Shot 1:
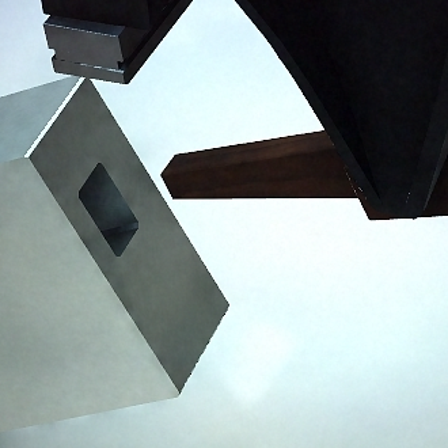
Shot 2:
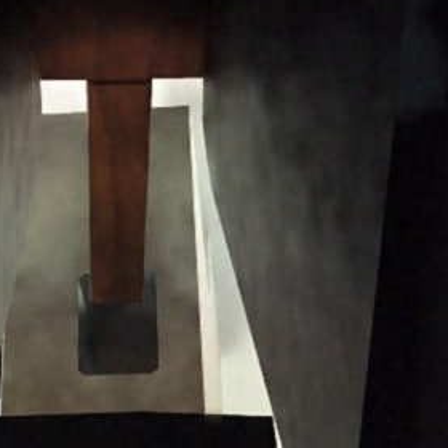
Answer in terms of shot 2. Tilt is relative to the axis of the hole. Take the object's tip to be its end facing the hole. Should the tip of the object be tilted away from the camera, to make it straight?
Yes
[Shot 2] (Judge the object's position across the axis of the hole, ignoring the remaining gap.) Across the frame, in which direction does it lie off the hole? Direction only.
right
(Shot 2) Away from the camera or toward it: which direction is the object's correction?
Away from the camera.
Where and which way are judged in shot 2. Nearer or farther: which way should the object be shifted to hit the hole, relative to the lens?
Farther
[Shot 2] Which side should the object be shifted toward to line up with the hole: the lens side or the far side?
the far side
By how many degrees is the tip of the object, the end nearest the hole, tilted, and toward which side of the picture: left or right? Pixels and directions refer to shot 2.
7° to the left
